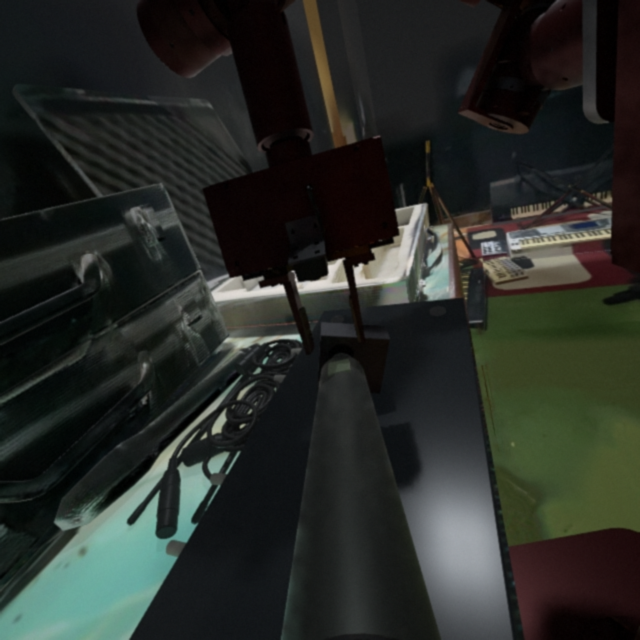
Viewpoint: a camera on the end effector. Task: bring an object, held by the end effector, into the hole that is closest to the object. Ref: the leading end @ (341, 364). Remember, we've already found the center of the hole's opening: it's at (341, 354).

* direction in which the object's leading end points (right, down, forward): [0.04, -0.20, 0.98]
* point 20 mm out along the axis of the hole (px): (342, 366)
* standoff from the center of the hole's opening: 19.0 mm
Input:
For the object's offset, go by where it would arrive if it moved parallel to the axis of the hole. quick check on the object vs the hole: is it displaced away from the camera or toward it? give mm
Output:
toward the camera, 1.9 mm
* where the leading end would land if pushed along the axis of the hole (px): (340, 353)
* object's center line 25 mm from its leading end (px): (342, 374)
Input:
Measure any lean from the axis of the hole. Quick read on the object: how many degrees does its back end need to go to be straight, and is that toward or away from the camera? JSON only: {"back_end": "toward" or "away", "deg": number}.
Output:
{"back_end": "away", "deg": 15}
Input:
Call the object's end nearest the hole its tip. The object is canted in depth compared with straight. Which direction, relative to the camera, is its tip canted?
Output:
Away from the camera
